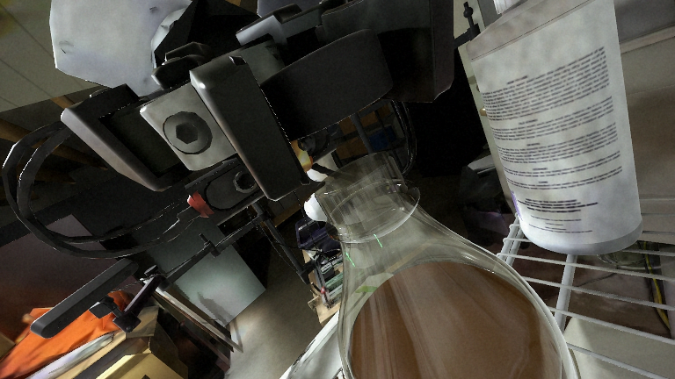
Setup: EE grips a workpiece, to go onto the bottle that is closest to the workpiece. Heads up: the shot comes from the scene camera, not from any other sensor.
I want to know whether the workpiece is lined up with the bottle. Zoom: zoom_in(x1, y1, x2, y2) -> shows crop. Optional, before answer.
zoom_in(240, 0, 480, 240)
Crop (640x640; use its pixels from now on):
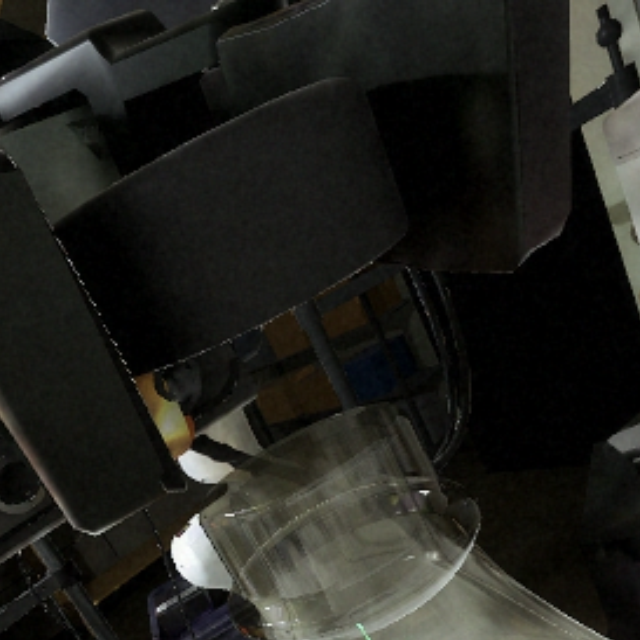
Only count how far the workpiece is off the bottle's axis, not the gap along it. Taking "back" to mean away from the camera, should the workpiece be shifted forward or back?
back
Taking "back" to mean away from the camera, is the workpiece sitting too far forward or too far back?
too far forward
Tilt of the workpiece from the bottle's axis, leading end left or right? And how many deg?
Left, 2°
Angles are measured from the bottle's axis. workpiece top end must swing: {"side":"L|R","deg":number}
{"side":"L","deg":2}
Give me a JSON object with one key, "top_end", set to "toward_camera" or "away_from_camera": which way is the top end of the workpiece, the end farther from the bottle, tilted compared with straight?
{"top_end": "toward_camera"}
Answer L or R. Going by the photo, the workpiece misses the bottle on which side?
R
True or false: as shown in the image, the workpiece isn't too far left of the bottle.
True
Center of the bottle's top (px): (294, 455)
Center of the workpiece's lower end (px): (246, 301)
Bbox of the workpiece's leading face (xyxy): [97, 223, 410, 385]
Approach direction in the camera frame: [0.47, 0.84, 0.28]
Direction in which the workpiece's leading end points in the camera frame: [0.42, 0.81, 0.42]
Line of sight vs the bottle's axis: 77°
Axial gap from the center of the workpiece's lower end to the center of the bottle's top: 16 mm
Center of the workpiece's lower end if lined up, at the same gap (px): (221, 316)
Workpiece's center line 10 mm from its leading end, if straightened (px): (190, 192)
